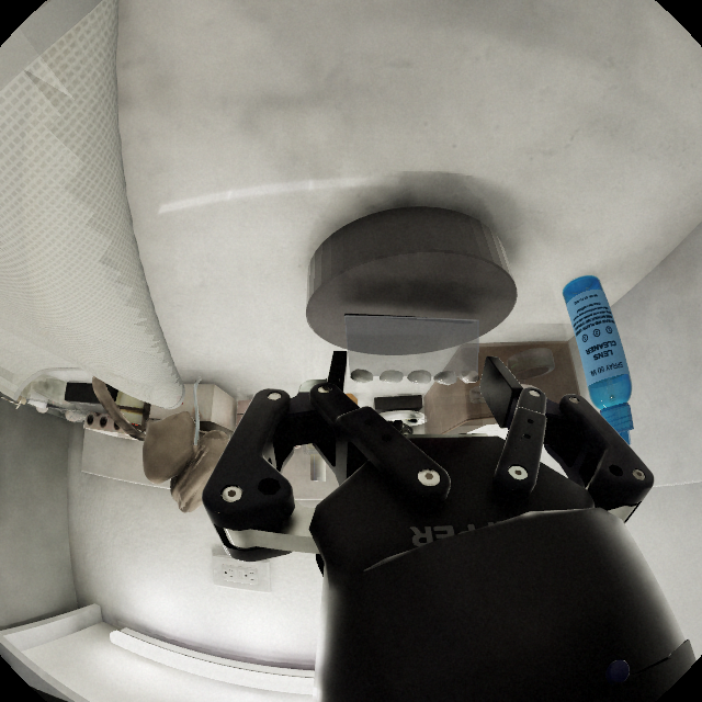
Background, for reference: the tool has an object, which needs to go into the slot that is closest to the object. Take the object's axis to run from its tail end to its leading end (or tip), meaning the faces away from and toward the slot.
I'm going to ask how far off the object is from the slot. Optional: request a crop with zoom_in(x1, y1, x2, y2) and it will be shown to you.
zoom_in(270, 230, 540, 500)
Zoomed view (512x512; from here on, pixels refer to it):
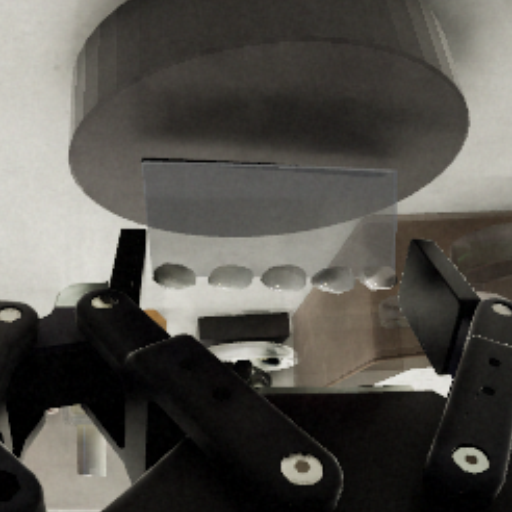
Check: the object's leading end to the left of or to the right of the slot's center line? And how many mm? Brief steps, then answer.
Leading end at (278, 165), slot at (272, 166)
Gap along the axis ≈ 3.8 mm
Pushed straight in, it lands at (276, 152)
Its miss has a component of 6.0 px to the right
Scale that way ≈ 3.48 px/mm
Offset = 6.0 / 3.48 = 1.7 mm
Answer: 1.7 mm right
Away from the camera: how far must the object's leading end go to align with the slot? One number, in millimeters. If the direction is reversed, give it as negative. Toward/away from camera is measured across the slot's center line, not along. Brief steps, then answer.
Leading end at (278, 165), slot at (272, 166)
Gap along the axis ≈ 3.8 mm
Pushed straight in, it lands at (276, 152)
Its miss has a component of 13.3 px nearer to the camera
Scale that way ≈ 1.6 px/mm
Offset = 13.3 / 1.6 = 8.3 mm
Answer: +8.3
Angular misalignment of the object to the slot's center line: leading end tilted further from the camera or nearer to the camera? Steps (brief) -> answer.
Leading end at (278, 165)
30 mm back along its center line: (286, 272)
If it were straight, that would be at (290, 268)
The difference has a component of 4.6 px further from the camera
At about 1.1 px/mm, that's 4.6 / 1.1 = 4.2 mm
Its tail end leans asin(4.2 / 30) = 8° that way, so its leading end points nearer to the camera
Answer: nearer
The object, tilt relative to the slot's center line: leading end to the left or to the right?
right
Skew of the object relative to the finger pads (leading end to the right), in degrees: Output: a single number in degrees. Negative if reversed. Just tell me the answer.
-4
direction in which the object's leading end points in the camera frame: [-0.02, -0.97, 0.23]
